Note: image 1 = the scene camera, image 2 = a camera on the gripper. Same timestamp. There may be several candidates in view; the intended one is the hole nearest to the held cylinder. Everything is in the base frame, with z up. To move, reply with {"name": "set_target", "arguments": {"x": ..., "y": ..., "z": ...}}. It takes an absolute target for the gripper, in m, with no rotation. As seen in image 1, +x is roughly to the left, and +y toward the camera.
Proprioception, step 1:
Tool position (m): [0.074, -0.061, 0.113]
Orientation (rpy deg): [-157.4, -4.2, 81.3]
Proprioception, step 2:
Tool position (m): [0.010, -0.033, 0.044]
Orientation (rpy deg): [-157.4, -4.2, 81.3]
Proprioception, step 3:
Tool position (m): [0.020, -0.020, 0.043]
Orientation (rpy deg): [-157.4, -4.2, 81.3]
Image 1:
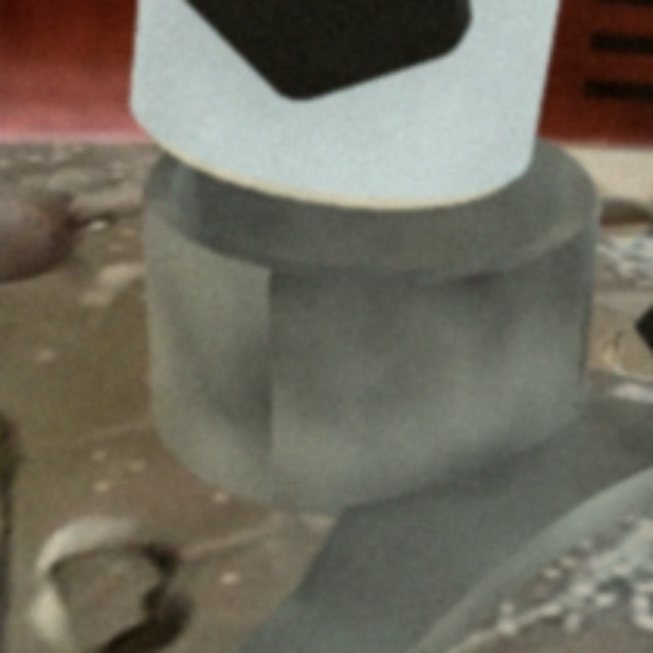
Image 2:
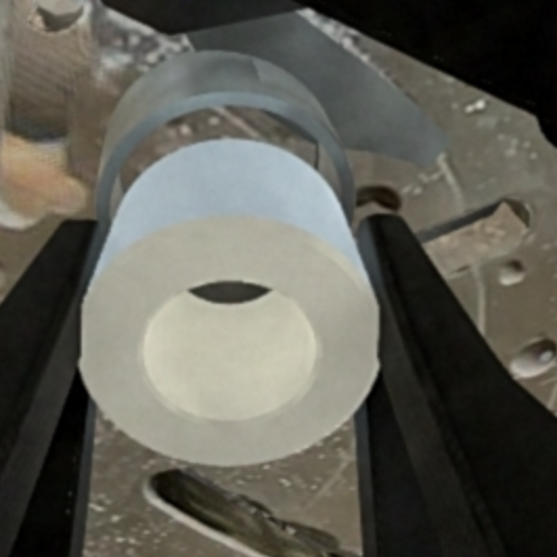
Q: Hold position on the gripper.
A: {"name": "set_target", "arguments": {"x": 0.020, "y": -0.020, "z": 0.043}}

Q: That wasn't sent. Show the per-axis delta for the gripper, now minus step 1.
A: [-0.054, 0.041, -0.070]

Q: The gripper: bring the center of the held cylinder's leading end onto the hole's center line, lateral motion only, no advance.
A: {"name": "set_target", "arguments": {"x": 0.016, "y": -0.020, "z": 0.043}}
